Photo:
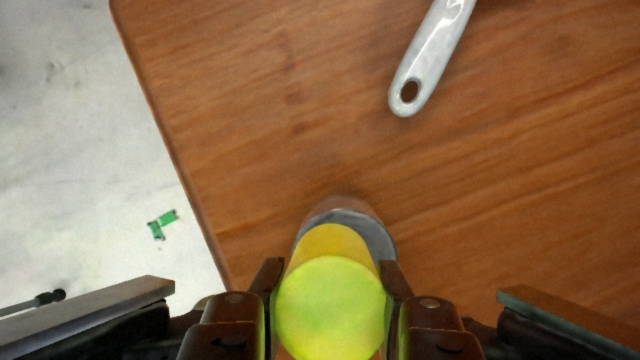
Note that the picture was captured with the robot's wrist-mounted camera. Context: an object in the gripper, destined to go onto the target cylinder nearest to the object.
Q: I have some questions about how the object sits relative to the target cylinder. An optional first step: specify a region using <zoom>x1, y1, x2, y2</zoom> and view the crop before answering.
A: <zoom>170, 130, 400, 360</zoom>
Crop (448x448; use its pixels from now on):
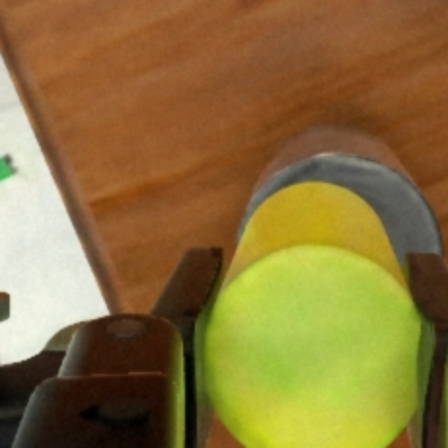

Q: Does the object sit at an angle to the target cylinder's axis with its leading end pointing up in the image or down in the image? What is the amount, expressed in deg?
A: Down, 1°

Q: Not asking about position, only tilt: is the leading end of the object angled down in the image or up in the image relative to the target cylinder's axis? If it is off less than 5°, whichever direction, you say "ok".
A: ok

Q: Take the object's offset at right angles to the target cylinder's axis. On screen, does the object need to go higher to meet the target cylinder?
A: No

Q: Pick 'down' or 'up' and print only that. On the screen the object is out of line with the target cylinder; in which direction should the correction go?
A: down

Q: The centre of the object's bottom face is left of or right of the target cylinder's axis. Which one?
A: Left

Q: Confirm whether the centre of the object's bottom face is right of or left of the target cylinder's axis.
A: Left

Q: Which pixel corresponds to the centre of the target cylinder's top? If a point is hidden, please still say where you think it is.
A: [339, 258]

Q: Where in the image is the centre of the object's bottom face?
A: [314, 254]

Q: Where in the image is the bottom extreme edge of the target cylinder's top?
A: [338, 361]

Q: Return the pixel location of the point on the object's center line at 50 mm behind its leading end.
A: [314, 335]

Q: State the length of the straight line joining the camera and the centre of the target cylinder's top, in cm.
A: 17.9 cm

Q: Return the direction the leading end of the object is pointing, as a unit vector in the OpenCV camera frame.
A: [0.03, -0.04, 1.00]

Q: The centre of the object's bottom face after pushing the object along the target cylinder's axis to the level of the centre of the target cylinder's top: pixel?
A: [314, 248]

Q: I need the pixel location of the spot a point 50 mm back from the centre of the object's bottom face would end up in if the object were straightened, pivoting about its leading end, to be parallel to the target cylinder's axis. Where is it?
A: [314, 344]
